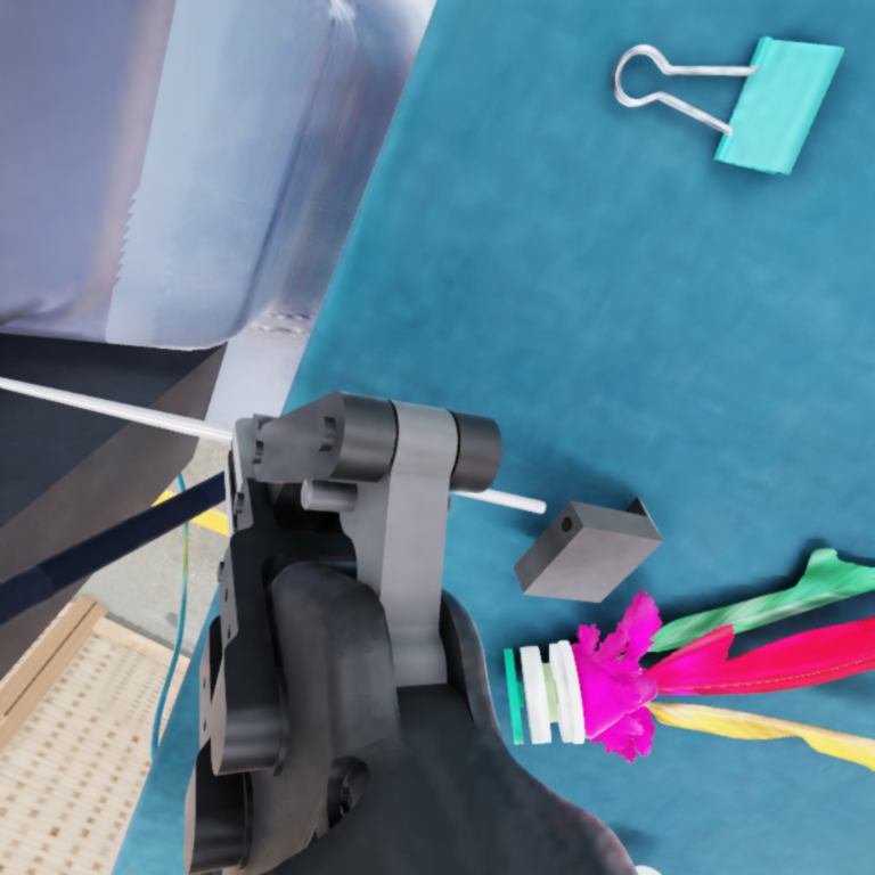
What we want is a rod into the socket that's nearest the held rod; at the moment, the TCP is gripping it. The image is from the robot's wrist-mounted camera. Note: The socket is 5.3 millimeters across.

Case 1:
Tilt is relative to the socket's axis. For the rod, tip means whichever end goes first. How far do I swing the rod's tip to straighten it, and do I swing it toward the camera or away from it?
11°, away from the camera
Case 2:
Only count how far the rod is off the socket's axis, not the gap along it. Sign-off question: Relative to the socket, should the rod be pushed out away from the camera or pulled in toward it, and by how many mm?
In toward the camera, 6.5 mm
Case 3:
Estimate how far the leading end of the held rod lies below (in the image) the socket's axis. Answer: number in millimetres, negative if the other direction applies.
-4.1
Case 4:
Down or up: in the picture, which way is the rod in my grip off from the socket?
up
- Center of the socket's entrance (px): [566, 524]
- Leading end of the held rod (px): [543, 508]
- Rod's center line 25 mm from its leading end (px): [479, 493]
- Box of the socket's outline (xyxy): [561, 516, 571, 532]
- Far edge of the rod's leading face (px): [540, 507]
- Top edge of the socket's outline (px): [568, 516]
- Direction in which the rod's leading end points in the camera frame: [0.93, 0.24, 0.28]
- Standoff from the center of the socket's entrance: 5.9 mm
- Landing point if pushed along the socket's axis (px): [556, 510]
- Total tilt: 11°
